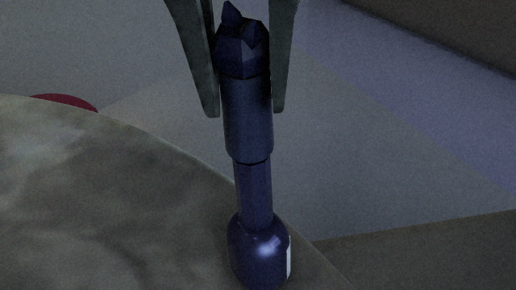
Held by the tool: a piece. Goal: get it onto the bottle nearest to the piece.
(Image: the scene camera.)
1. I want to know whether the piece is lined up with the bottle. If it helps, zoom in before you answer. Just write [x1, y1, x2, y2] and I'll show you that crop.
[150, 0, 370, 220]
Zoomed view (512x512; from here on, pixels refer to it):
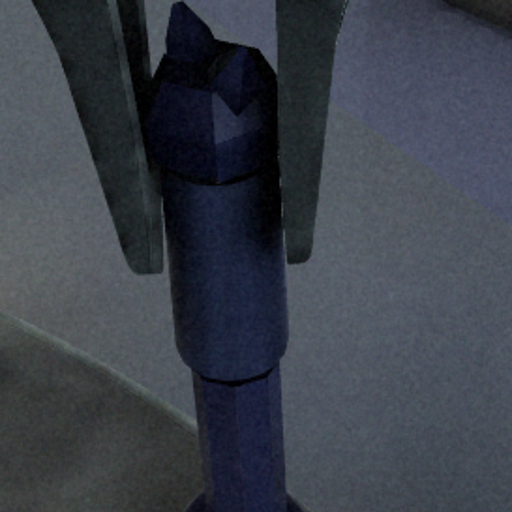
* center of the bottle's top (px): (235, 360)
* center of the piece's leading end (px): (232, 340)
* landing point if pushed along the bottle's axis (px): (233, 350)
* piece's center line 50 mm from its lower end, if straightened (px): (215, 71)
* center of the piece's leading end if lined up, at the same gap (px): (234, 350)
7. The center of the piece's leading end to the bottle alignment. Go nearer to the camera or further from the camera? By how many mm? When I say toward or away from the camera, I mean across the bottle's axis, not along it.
nearer, 3.3 mm
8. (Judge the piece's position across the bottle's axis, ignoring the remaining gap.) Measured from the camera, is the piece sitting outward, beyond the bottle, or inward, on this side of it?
Outward
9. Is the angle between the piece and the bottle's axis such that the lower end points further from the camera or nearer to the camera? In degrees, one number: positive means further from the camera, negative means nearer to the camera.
10
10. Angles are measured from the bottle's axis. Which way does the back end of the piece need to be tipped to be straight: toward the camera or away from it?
The back end needs to be tipped away from the camera.
